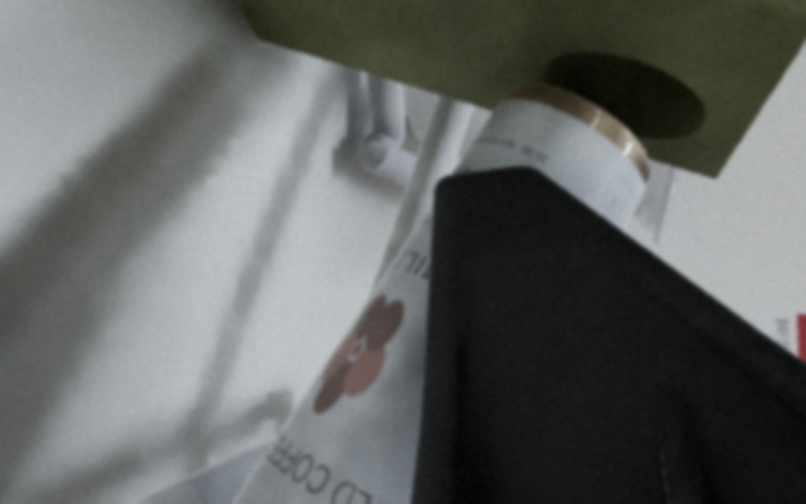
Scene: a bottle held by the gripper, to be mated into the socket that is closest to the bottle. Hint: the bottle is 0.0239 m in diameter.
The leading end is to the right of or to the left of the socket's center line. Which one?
Left
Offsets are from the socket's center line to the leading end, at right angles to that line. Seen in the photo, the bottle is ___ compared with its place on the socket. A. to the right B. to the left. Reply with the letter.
B
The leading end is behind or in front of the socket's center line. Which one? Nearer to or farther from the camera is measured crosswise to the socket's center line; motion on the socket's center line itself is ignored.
Behind
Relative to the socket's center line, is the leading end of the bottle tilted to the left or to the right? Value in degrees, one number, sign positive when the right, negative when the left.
12
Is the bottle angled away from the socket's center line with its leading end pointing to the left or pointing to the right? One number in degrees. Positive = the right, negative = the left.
12
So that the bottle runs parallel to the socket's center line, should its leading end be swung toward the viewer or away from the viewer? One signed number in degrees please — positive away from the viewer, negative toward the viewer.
-1
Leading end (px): [580, 130]
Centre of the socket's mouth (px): [623, 98]
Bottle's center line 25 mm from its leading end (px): [488, 287]
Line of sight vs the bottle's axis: 67 deg
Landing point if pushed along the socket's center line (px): [593, 93]
